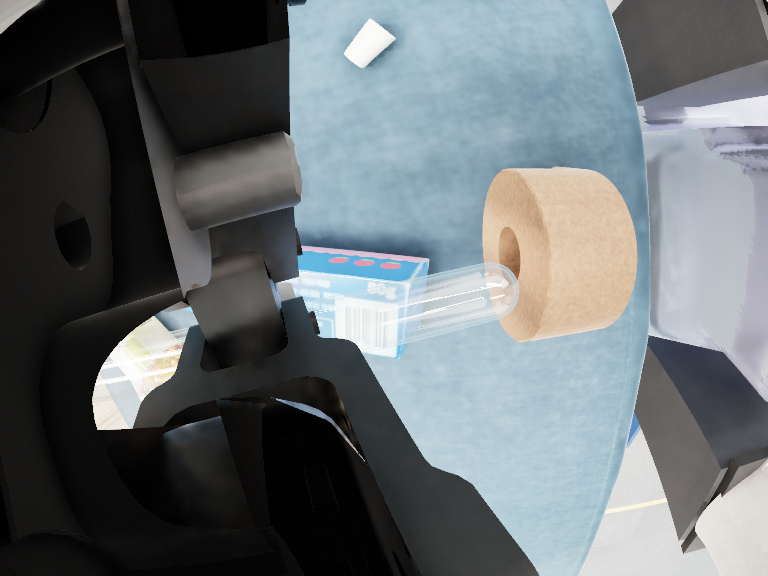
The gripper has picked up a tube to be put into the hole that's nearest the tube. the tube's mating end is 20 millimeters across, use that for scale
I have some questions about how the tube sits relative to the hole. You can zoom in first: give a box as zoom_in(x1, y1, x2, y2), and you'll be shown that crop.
zoom_in(310, 150, 570, 410)
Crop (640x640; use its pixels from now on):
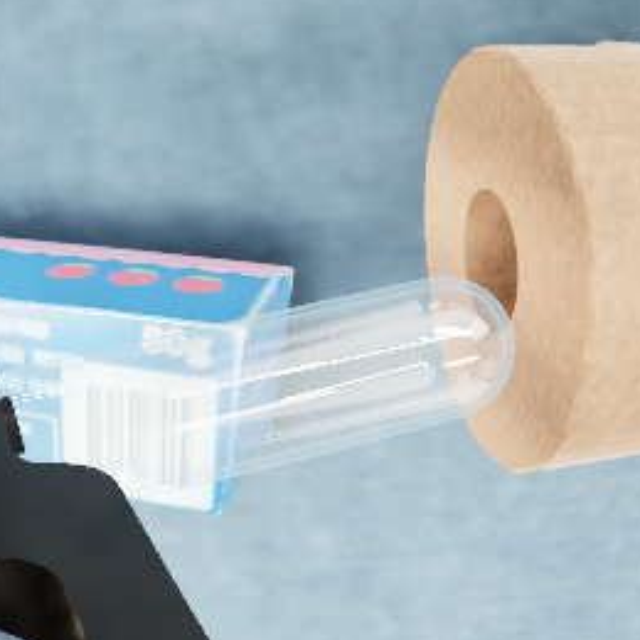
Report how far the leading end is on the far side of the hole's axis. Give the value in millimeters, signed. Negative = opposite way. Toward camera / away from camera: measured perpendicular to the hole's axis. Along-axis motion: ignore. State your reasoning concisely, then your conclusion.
Leading end at [504, 332], hole at [489, 260]
Gap along the axis ≈ 1.1 mm
Pushed straight in, it lands at [511, 332]
Its miss has a component of 15.5 px nearer to the camera
Scale that way ≈ 2.51 px/mm
Offset = 15.5 / 2.51 = 6.2 mm
=> -6.2
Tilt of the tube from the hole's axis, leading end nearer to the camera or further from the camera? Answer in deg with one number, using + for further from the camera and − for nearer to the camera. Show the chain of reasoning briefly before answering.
If it were straight, the tube would be seen about 68° from end-on
It's seen about 62° from end-on
Its back end leans 68 - 62 = 6° nearer to the camera, so its leading end points further from the camera
=> 6
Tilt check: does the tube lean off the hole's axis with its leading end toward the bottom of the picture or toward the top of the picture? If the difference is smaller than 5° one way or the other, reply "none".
Up
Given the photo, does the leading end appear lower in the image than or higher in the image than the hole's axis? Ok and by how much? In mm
Lower, 10.8 mm
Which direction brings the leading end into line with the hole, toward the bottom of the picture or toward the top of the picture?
Up
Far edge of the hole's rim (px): [465, 265]
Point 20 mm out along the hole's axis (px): [362, 271]
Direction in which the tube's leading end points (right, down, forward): [0.97, -0.21, 0.13]
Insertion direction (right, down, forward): [0.99, -0.10, 0.02]
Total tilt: 9°
